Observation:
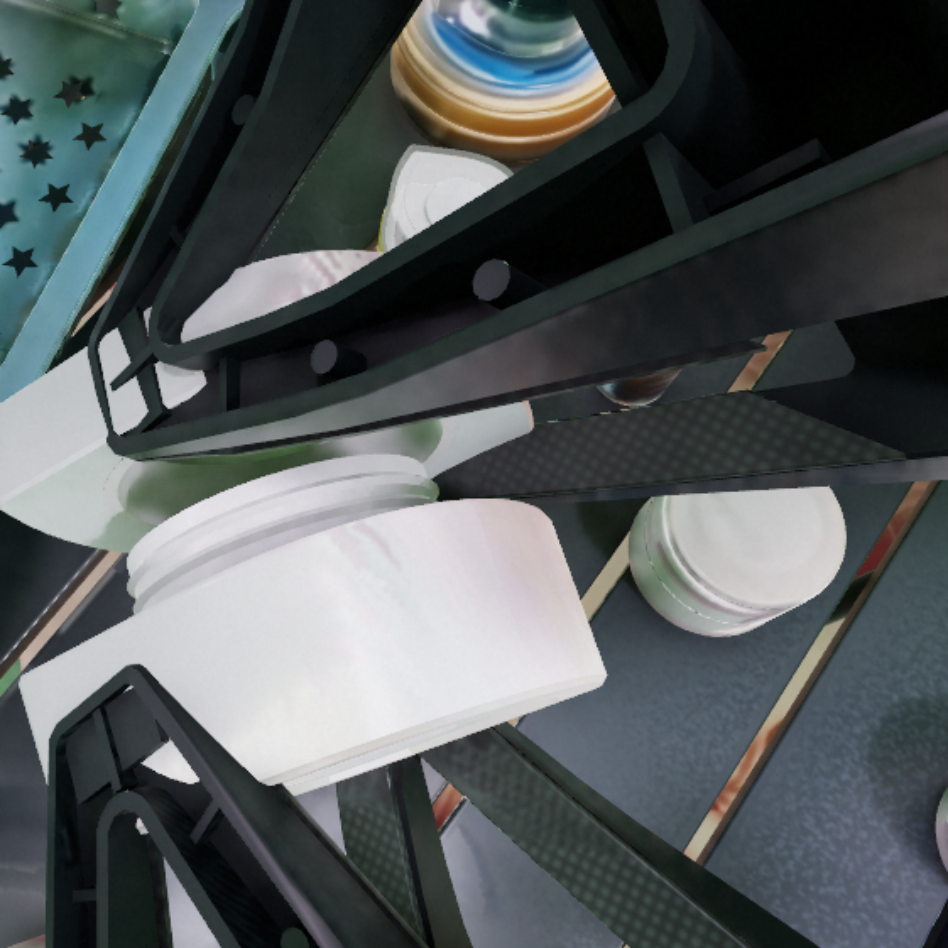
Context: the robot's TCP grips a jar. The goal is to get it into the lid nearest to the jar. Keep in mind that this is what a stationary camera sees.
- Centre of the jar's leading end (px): (278, 522)
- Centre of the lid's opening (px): (282, 471)
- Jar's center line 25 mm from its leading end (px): (348, 736)
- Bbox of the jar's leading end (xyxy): [126, 453, 424, 580]
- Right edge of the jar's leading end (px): (424, 475)
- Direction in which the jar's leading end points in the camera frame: [-0.31, -0.89, 0.32]
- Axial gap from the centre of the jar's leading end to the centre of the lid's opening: 5.3 mm
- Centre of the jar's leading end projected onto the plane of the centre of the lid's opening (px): (269, 480)
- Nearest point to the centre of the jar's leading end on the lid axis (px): (292, 514)
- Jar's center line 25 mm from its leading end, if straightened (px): (326, 741)

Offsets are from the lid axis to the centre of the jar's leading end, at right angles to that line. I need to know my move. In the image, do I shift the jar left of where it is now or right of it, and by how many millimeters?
Right of it, 1.7 mm

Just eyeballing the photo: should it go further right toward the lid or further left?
It should go further right.

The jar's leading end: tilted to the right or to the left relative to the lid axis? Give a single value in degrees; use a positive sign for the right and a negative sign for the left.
-6

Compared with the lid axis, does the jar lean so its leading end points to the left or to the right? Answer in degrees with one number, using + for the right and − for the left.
-6

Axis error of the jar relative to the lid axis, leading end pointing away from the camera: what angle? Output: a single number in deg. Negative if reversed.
-3

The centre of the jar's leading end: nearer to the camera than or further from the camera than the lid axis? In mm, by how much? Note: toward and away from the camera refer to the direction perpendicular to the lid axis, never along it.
Further, 1.8 mm
